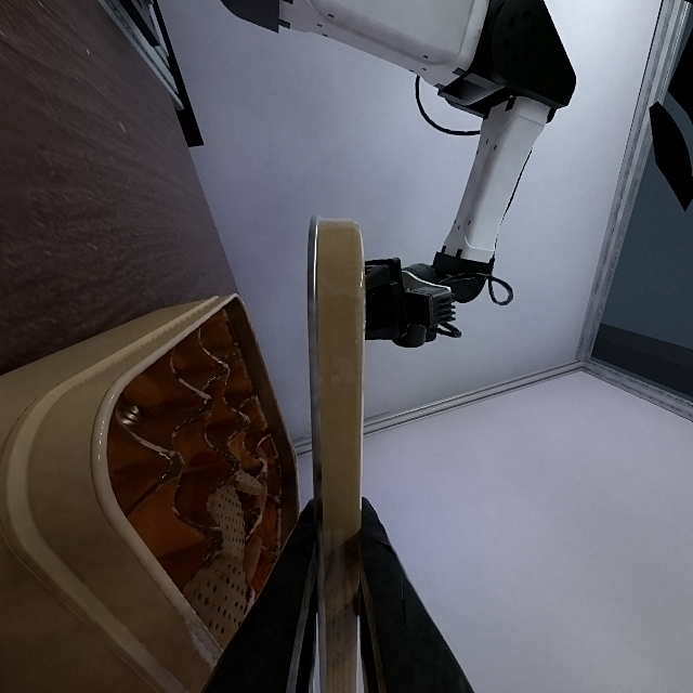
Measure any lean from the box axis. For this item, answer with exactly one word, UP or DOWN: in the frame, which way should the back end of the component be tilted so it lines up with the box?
UP
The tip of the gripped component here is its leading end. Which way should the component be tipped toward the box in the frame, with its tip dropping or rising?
dropping
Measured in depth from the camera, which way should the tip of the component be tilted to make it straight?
Toward the camera
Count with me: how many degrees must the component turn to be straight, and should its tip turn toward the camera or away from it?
2 degrees, toward the camera.
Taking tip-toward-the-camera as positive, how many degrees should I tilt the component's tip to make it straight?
2 degrees
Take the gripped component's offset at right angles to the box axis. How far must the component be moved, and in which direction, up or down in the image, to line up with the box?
15.6 mm down
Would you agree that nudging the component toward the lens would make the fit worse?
Yes
